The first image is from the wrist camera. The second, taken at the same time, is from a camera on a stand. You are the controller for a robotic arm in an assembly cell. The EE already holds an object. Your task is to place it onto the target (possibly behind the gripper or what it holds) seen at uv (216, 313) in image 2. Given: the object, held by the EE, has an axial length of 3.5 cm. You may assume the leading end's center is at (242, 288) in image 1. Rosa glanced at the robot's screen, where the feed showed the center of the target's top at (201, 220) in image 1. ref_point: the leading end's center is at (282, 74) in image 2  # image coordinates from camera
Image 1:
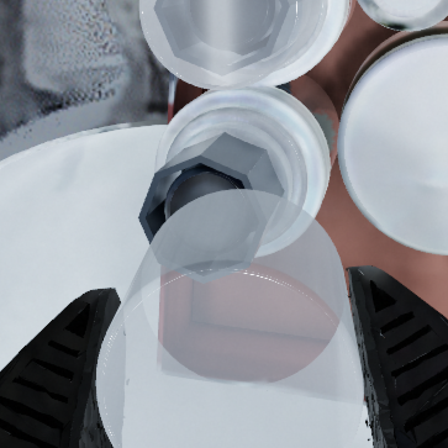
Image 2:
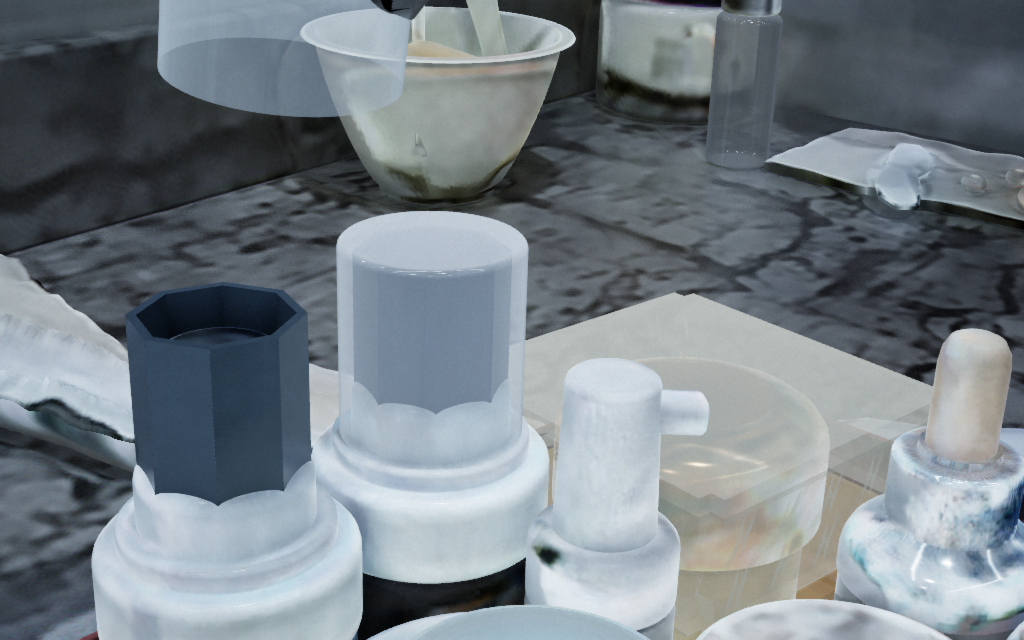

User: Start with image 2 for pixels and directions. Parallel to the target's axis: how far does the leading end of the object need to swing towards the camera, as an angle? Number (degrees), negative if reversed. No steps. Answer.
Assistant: 5
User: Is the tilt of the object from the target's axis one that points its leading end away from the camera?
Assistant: yes
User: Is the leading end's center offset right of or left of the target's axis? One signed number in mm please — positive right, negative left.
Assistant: 10
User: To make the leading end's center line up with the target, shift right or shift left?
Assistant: left
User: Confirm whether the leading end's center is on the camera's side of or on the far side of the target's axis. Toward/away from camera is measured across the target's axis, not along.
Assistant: camera's side
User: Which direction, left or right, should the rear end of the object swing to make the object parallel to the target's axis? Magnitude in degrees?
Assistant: left, 5°
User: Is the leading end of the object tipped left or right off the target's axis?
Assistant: left
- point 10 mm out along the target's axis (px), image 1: (189, 235)
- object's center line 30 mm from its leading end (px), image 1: (230, 374)
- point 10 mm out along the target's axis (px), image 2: (213, 248)
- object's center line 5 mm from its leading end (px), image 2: (284, 37)
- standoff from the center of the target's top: 37 mm
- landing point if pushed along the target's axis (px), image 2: (290, 340)
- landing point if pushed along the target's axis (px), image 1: (277, 220)
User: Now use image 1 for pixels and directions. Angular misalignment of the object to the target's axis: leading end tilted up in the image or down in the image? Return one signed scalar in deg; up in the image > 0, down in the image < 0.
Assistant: -1
